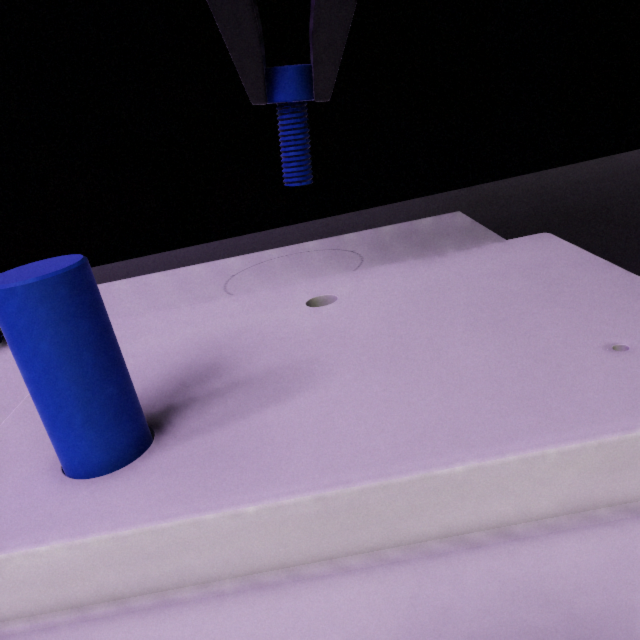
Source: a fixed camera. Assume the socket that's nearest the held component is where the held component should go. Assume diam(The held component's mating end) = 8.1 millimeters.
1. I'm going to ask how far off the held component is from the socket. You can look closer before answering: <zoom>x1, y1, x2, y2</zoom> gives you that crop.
<zoom>70, 80, 430, 440</zoom>
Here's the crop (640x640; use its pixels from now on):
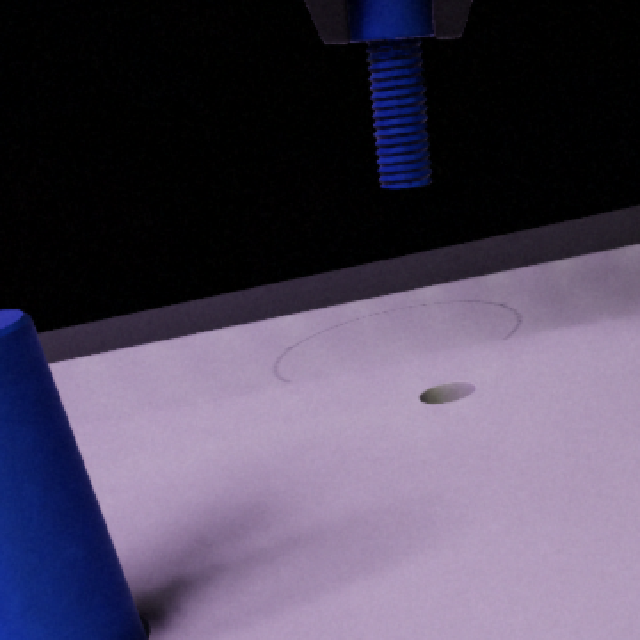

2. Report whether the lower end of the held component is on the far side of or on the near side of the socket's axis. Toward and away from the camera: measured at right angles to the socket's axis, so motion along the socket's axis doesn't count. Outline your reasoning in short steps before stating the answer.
Bottom at [406, 184], socket at [447, 391]
Gap along the axis ≈ 32.8 mm
Pushed straight in, it lands at [447, 387]
Its miss has a component of 4.5 px to the far side
Scale that way ≈ 2.04 px/mm
Offset = 4.5 / 2.04 = 2.2 mm
Answer: Far side

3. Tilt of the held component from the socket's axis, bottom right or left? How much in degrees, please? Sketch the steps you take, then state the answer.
Bottom at [406, 184]
20 mm back along its center line: [393, 41]
If it were straight, that would be at [377, 43]
The difference has a component of 16.8 px right
At about 7.04 px/mm, that's 16.8 / 7.04 = 2.4 mm
Its top leans asin(2.4 / 20) = 7° that way, so its bottom points left
Answer: Left, 7°

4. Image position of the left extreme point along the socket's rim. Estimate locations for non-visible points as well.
[419, 397]

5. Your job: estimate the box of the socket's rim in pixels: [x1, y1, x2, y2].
[419, 381, 474, 402]

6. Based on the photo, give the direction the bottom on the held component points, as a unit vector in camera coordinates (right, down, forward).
[0.07, 0.93, 0.37]

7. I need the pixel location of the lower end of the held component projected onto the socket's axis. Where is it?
[405, 186]
